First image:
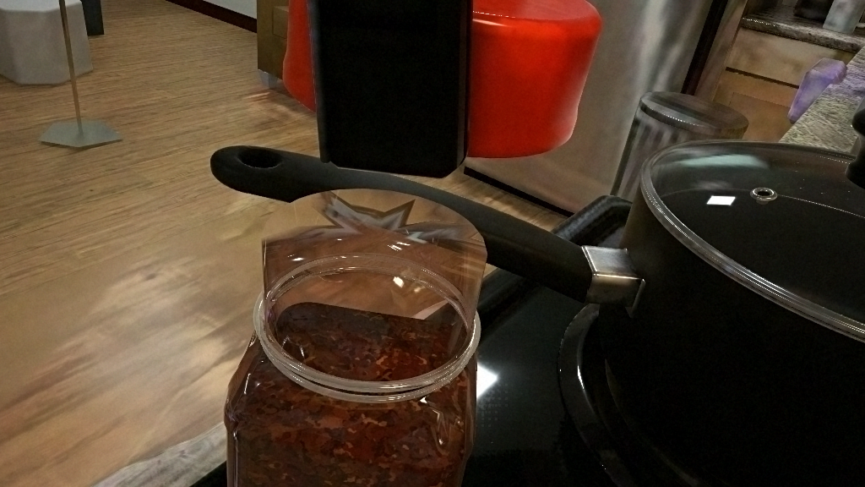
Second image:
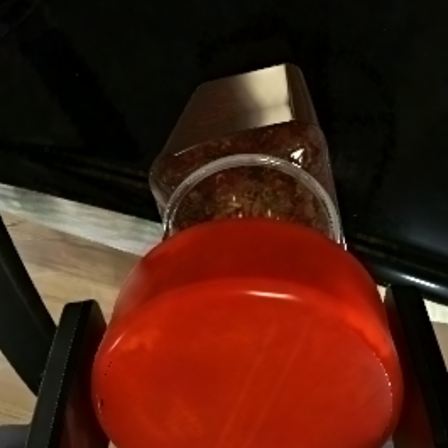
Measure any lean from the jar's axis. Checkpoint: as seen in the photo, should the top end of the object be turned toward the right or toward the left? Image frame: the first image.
left
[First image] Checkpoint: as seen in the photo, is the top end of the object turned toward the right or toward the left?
right
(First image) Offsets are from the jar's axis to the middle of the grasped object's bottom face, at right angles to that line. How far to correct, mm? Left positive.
7.4 mm
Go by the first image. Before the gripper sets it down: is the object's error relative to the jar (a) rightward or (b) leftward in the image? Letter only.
a
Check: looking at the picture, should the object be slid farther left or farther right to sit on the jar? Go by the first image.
Farther left
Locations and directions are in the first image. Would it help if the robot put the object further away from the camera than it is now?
Yes
